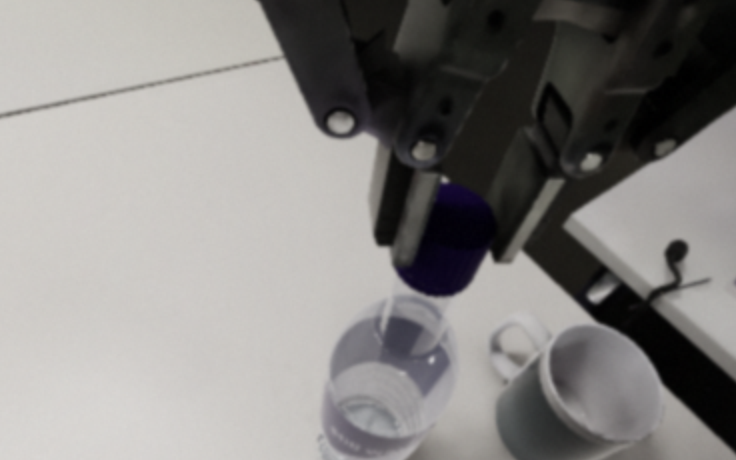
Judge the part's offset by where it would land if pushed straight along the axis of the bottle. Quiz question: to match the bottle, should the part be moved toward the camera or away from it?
Toward it
